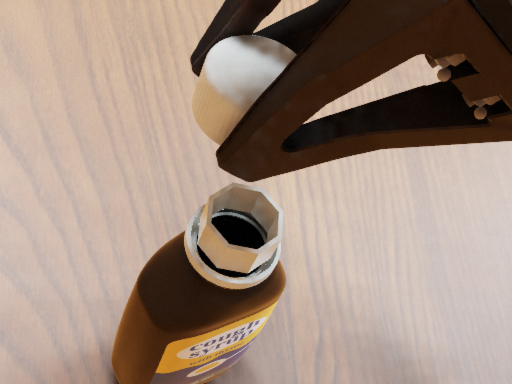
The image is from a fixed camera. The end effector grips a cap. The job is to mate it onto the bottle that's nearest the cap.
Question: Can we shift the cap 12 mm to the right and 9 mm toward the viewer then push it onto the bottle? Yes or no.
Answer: No. Tilt the cap's top 3 degrees toward the viewer, pivoting on its lower end. Then make that move, and push it straight on.
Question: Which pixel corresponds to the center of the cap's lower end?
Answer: (245, 112)
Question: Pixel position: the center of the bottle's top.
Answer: (245, 217)
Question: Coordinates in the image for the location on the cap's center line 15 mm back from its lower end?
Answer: (259, 74)
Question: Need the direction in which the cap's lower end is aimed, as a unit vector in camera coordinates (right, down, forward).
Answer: [-0.25, 0.58, 0.77]
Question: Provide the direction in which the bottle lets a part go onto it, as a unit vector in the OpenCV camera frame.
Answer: [-0.26, 0.53, 0.81]
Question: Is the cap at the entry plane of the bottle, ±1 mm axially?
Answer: no
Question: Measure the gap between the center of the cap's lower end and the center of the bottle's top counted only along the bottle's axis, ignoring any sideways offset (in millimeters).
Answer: 32 mm
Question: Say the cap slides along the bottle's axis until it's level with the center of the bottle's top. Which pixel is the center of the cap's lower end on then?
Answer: (218, 175)
